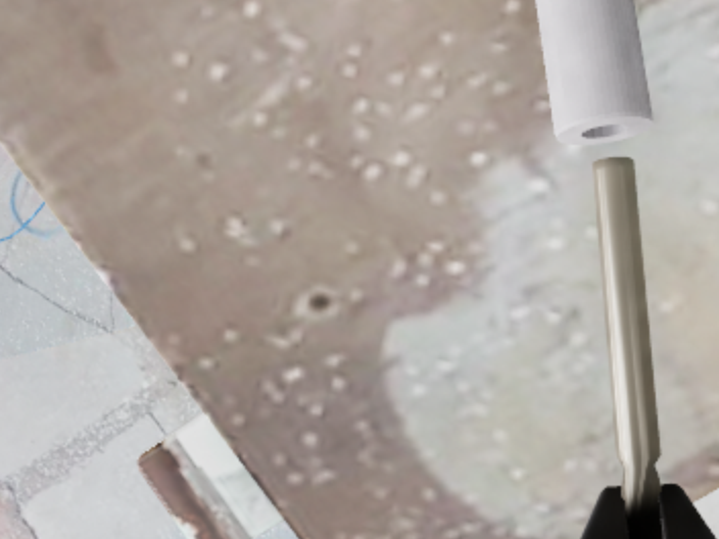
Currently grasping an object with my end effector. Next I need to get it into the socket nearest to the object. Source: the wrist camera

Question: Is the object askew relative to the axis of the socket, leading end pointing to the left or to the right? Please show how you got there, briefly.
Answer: Leading end at (613, 162)
50 mm back along its center line: (644, 520)
If it were straight, that would be at (666, 514)
The difference has a component of 22.0 px to the left
At about 7.36 px/mm, that's 22.0 / 7.36 = 3.0 mm
Its tail end leans asin(3.0 / 50) = 3° that way, so its leading end points to the right
=> right
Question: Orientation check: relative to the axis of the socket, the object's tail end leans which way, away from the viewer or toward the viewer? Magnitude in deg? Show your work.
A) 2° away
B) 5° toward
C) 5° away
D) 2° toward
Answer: Leading end at (613, 162)
50 mm back along its center line: (644, 520)
If it were straight, that would be at (666, 514)
The difference has a component of 4.5 px toward the viewer
At about 2.1 px/mm, that's 4.5 / 2.1 = 2.1 mm
Its tail end leans asin(2.1 / 50) = 2° that way, so its leading end points away from the viewer
=> D
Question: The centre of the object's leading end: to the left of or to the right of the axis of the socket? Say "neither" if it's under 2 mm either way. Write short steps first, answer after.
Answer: Leading end at (613, 162), socket at (604, 131)
Gap along the axis ≈ 5.8 mm
Pushed straight in, it lands at (607, 124)
Its miss has a component of 3.9 px to the right
Scale that way ≈ 6.67 px/mm
Offset = 3.9 / 6.67 = 0.6 mm
=> neither
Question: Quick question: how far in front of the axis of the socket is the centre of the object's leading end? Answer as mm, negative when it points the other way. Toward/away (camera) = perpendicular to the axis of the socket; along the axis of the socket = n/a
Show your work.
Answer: Leading end at (613, 162), socket at (604, 131)
Gap along the axis ≈ 5.8 mm
Pushed straight in, it lands at (607, 124)
Its miss has a component of 7.0 px toward the viewer
Scale that way ≈ 1.67 px/mm
Offset = 7.0 / 1.67 = 4.2 mm
=> 4.2
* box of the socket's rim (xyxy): [581, 124, 627, 138]
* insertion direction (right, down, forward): [-0.14, -0.98, 0.13]
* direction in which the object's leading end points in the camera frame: [-0.07, -0.98, 0.17]
